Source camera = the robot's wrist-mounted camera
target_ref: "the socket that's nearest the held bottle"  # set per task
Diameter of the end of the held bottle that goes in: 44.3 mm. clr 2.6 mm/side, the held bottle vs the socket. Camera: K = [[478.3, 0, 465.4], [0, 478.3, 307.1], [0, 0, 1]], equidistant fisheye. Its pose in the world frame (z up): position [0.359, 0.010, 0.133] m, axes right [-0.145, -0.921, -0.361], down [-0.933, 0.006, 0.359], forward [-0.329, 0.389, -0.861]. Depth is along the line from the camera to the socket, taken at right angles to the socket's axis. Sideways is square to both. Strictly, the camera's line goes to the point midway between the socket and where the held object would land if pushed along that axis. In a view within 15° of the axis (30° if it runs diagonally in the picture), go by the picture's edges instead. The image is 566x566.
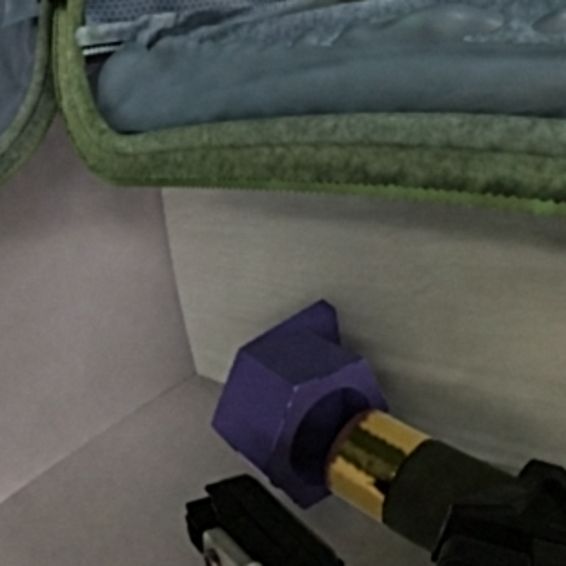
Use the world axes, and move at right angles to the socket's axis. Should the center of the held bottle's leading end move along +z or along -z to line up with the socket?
+z
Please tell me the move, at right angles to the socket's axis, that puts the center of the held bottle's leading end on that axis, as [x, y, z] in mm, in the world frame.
[11.1, -0.5, 8.5]
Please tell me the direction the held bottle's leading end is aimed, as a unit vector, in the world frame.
[0.29, 0.95, -0.14]
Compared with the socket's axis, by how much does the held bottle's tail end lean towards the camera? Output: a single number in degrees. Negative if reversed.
-6.4
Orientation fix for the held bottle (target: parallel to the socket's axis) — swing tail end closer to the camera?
yes
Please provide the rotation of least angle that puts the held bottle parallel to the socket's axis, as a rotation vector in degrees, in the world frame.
[-5, 2, 4]
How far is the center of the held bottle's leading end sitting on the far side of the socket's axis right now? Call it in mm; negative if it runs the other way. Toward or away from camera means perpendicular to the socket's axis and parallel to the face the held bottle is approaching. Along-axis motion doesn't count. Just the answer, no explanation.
14
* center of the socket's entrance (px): (333, 438)
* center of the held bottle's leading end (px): (355, 450)
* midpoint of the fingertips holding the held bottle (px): (525, 524)
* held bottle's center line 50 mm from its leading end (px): (446, 501)
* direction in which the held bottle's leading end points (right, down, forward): [-0.86, -0.32, 0.39]
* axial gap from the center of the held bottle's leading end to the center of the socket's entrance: 4 mm
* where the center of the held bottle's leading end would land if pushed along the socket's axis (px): (348, 447)
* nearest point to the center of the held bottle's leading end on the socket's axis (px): (339, 442)
